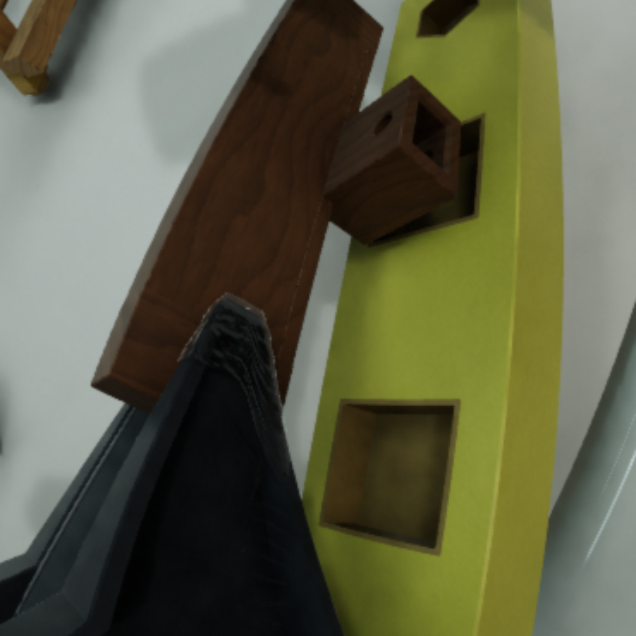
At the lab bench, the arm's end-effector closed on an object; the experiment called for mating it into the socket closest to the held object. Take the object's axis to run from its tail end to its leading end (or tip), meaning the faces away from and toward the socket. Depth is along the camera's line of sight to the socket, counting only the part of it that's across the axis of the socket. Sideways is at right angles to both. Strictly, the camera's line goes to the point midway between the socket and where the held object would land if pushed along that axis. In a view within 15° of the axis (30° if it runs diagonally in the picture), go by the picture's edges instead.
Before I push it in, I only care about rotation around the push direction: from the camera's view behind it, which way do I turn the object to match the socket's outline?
Clockwise

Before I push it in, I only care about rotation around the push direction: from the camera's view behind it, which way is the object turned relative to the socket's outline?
Counterclockwise

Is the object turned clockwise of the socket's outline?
No.

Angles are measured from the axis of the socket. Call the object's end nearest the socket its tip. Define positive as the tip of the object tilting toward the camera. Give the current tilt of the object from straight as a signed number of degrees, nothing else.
8

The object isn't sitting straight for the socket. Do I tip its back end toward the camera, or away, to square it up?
Toward

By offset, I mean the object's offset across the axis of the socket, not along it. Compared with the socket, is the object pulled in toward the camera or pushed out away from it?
Pulled in

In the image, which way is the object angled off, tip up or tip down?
Tip down

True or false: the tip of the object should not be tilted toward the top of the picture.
False

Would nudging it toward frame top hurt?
No

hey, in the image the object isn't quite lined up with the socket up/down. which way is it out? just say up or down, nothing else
down

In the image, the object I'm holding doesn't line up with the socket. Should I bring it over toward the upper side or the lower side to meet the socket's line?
upper
